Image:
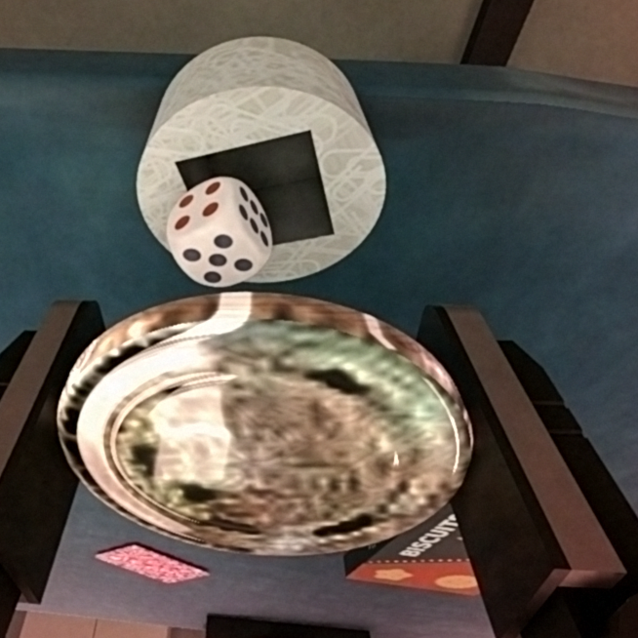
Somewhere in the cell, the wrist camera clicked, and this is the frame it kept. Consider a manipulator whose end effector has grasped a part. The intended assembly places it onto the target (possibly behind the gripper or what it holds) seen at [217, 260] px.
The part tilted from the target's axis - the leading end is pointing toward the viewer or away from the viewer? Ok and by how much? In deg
away, 6.4°
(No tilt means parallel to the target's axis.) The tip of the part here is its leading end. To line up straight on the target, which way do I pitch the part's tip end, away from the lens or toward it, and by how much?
Toward the lens, 6.4°
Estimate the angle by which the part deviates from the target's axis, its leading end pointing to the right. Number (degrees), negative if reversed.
0.7
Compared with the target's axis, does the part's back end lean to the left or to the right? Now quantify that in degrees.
left, 0.7°
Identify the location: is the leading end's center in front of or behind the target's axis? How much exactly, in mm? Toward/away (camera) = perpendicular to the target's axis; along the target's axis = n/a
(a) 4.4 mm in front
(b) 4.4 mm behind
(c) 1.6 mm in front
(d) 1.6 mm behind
b
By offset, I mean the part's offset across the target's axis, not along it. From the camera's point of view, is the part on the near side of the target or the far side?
The far side.
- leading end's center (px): (256, 437)
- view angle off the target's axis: 46.3°
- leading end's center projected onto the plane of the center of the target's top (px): (255, 277)
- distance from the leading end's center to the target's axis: 9.1 mm
